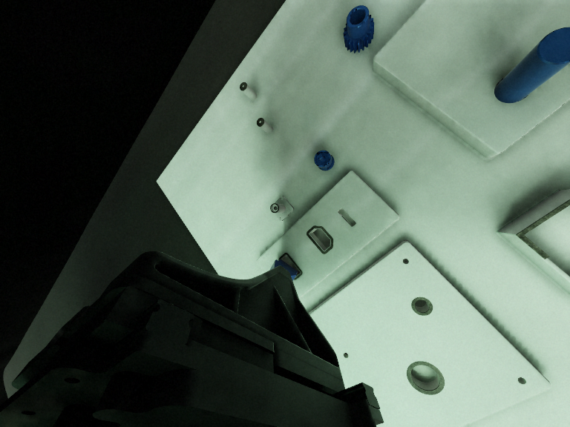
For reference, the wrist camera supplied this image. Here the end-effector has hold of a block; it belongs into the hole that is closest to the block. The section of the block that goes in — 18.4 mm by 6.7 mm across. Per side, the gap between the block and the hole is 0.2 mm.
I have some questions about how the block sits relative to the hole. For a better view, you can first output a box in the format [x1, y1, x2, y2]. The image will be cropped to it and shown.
[250, 230, 350, 330]
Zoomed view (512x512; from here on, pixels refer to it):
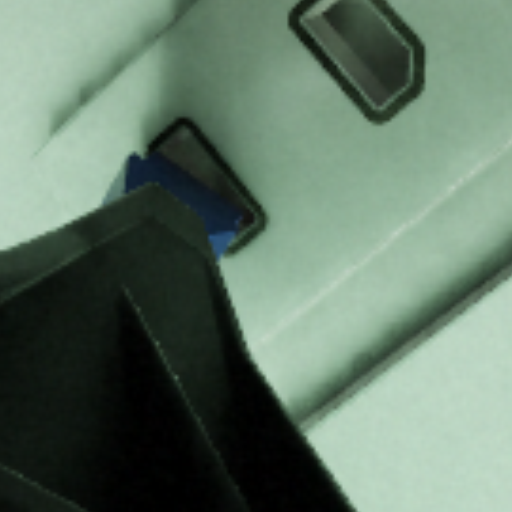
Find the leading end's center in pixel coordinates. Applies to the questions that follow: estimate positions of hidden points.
[190, 196]
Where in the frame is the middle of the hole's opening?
[204, 186]
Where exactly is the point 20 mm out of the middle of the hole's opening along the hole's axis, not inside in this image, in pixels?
[157, 215]
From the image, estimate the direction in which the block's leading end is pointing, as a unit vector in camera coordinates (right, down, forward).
[0.34, -0.04, 0.94]
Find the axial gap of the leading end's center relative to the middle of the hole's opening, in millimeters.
1.3 mm
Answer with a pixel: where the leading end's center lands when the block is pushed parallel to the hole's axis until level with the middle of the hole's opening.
[193, 194]
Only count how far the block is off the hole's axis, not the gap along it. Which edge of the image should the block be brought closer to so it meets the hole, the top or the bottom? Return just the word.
top
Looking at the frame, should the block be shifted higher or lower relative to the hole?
Higher
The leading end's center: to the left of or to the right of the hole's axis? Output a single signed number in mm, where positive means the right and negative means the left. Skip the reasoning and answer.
-2.1
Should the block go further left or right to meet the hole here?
right
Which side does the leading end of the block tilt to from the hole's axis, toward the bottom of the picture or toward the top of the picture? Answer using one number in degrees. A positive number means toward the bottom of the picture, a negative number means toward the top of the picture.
-2
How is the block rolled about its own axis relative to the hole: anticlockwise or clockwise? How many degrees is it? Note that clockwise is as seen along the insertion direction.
anticlockwise, 17 degrees
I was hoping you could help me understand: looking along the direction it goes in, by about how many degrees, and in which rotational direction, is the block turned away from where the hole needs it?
17° counterclockwise
